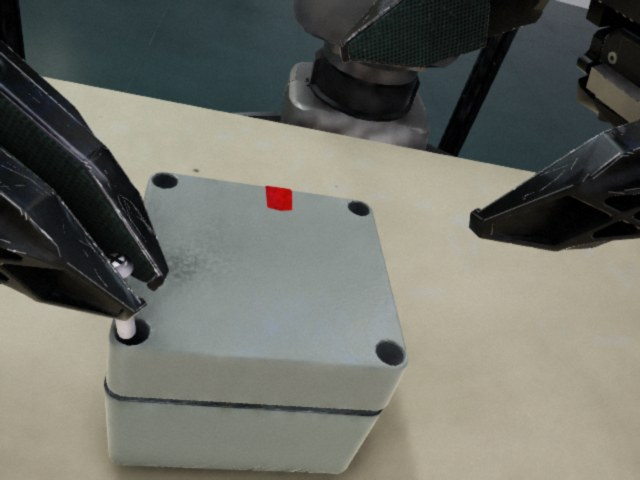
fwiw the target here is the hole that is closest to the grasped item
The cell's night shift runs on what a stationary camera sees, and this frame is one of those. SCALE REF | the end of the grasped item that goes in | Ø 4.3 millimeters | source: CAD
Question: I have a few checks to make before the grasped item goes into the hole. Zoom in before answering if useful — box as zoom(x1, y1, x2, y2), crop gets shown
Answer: zoom(40, 250, 180, 390)
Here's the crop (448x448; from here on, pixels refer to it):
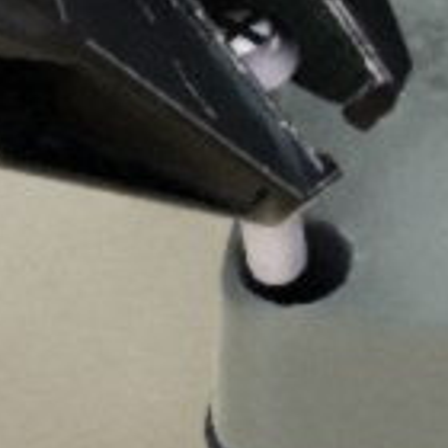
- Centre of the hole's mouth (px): (295, 260)
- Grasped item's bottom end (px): (279, 268)
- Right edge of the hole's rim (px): (351, 258)
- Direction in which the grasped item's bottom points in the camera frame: [-0.10, 0.78, 0.62]
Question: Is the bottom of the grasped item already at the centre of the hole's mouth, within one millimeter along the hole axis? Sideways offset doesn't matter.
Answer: Yes
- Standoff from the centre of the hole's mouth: 0.7 mm
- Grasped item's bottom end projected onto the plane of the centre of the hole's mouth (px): (279, 274)
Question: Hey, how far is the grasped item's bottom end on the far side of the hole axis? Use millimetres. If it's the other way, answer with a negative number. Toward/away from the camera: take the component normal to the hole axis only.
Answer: -1.4
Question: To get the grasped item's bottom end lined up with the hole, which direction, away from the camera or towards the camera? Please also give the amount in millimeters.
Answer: Away, 1.4 mm
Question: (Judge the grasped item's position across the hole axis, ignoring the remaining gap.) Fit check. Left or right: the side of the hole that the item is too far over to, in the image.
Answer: Left
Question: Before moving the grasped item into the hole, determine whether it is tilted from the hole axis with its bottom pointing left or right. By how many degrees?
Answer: Right, 7 degrees
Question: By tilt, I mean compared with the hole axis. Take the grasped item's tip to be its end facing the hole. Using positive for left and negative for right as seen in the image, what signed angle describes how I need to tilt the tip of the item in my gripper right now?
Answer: 7°
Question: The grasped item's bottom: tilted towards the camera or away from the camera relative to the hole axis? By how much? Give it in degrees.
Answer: Towards, 4 degrees
